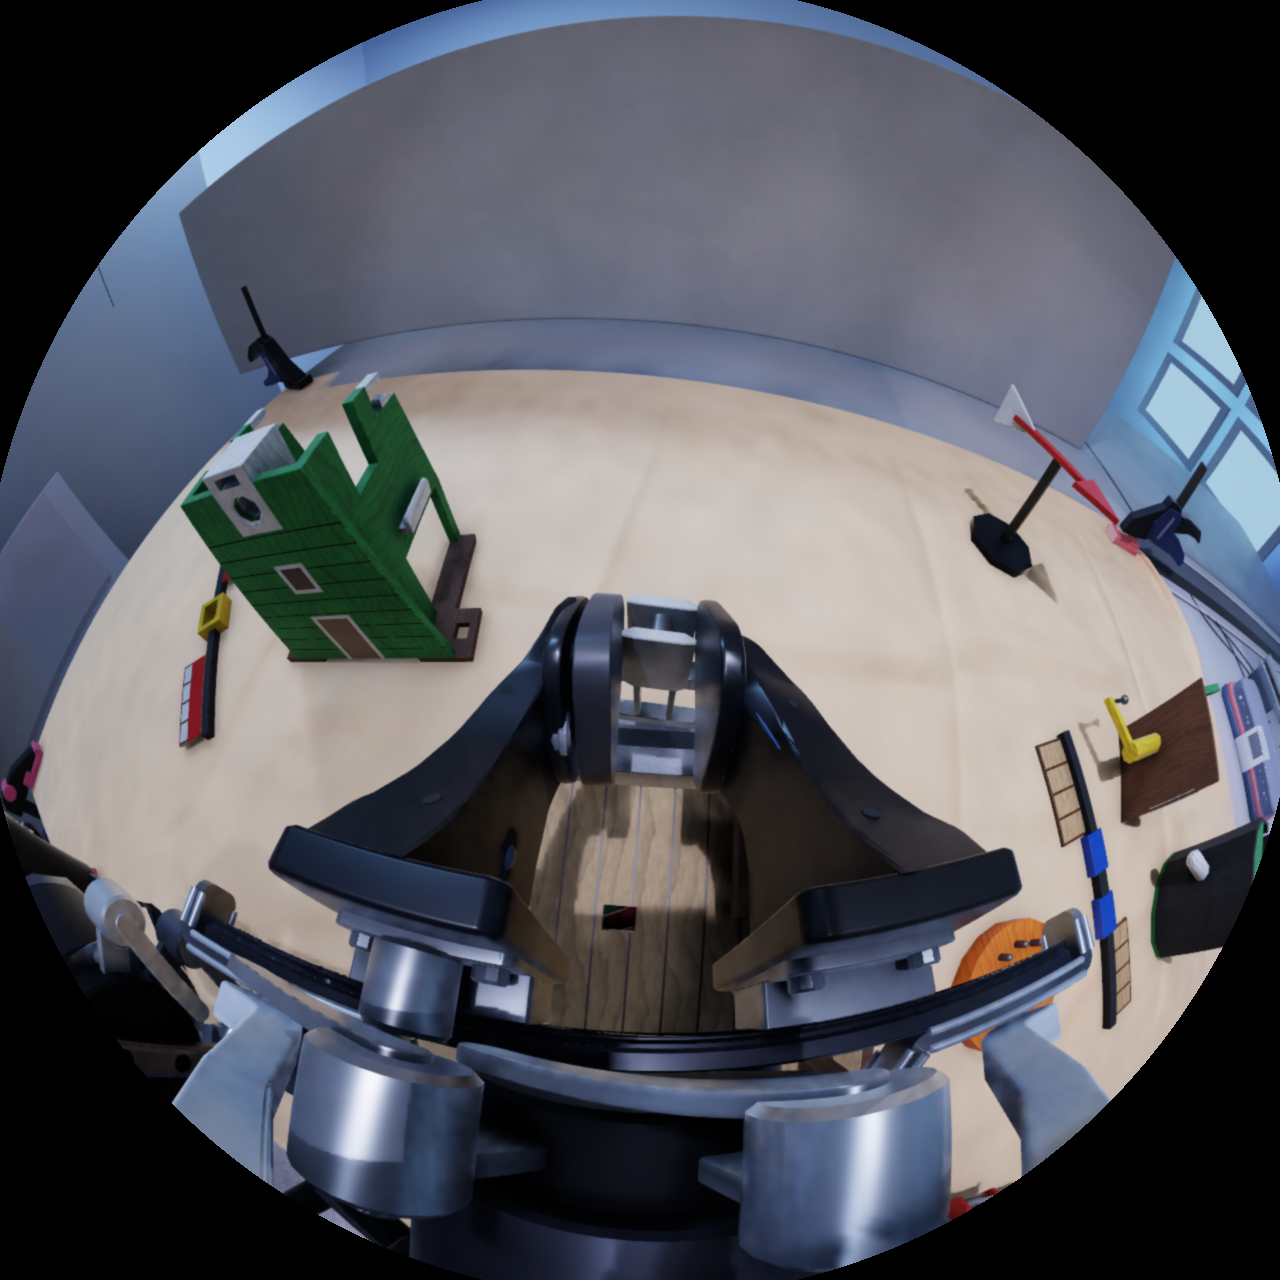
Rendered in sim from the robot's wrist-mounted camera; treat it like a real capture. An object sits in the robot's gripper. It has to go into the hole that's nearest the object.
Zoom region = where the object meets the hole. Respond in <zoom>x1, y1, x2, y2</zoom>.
<zoom>530, 560, 740, 770</zoom>
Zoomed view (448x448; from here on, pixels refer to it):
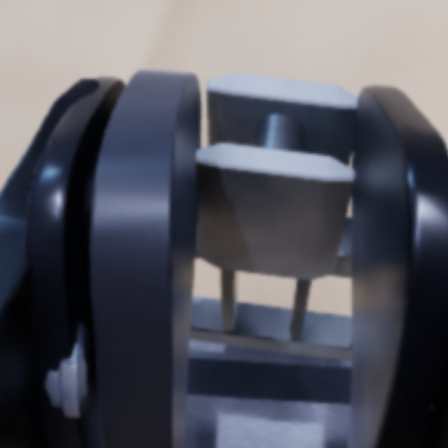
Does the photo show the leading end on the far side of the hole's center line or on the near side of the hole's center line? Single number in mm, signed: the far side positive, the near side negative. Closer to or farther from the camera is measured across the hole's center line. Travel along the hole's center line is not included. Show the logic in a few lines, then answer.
Leading end at x=261, y=341, hole at x=268, y=381
Gap along the axis ≈ 14.1 mm
Pushed straight in, it lands at x=259, y=369
Its miss has a component of 11.4 px to the far side
Scale that way ≈ 5.09 px/mm
Offset = 11.4 / 5.09 = 2.2 mm
Final answer: 2.2
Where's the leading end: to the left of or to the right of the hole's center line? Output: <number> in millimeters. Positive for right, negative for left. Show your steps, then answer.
Leading end at x=261, y=341, hole at x=268, y=381
Gap along the axis ≈ 14.1 mm
Pushed straight in, it lands at x=259, y=369
Its miss has a component of 10.8 px left
Scale that way ≈ 5.44 px/mm
Offset = 10.8 / 5.44 = 2.0 mm
Final answer: -2.0
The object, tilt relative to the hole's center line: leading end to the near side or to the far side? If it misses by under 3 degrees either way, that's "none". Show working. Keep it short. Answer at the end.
If it were straight, the object would be seen about 22° from end-on
It's seen about 21° from end-on
Its top leans 22 - 21 = 1° to the near side, so its leading end points to the far side
Final answer: none
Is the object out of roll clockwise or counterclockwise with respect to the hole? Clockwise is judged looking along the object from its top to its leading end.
Clockwise
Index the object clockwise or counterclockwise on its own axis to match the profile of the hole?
Counterclockwise
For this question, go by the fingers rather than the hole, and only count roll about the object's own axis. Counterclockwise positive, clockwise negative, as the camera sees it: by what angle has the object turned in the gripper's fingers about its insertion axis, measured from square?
-5°
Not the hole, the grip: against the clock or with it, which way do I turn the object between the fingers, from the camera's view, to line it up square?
against
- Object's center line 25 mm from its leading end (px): x=266, y=279
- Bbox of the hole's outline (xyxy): [146, 354, 388, 406]
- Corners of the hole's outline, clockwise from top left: x=151, y=354, x=388, y=369, x=388, y=406, x=146, y=391
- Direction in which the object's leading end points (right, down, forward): [-0.01, 0.52, 0.85]
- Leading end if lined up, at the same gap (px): x=271, y=354
